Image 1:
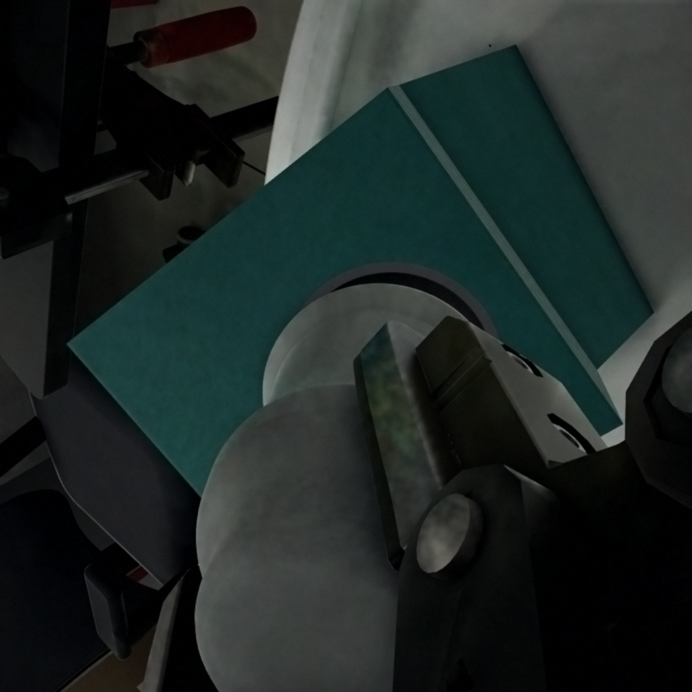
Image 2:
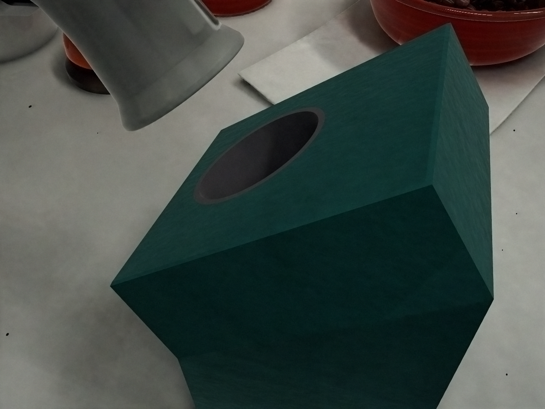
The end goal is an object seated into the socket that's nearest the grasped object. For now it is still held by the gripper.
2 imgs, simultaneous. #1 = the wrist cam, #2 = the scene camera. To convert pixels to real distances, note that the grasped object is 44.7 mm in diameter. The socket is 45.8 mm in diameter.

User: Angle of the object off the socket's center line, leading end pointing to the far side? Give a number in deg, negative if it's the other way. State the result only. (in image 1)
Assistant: 3

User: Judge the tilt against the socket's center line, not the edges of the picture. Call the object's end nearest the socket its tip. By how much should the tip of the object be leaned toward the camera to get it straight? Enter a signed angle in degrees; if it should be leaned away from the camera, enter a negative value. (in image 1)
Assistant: 3°

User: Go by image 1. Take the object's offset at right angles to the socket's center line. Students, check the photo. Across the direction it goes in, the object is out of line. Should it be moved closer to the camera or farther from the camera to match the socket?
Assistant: Farther

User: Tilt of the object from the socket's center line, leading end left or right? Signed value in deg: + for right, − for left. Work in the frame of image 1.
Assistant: 0
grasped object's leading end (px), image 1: (380, 397)
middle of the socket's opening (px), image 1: (392, 368)
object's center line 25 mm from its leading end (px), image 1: (367, 455)
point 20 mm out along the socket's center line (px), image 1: (385, 404)
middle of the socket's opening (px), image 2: (257, 153)
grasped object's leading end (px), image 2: (185, 84)
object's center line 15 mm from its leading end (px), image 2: (152, 43)
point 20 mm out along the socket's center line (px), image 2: (222, 102)
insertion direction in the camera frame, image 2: [0.53, 0.75, 0.40]
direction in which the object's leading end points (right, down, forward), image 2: [0.57, 0.72, 0.40]
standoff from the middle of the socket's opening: 31.2 mm
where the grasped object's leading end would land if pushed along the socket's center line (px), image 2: (242, 165)
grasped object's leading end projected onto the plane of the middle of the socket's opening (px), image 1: (393, 341)

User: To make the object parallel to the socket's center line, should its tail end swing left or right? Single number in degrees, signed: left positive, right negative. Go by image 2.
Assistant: -3
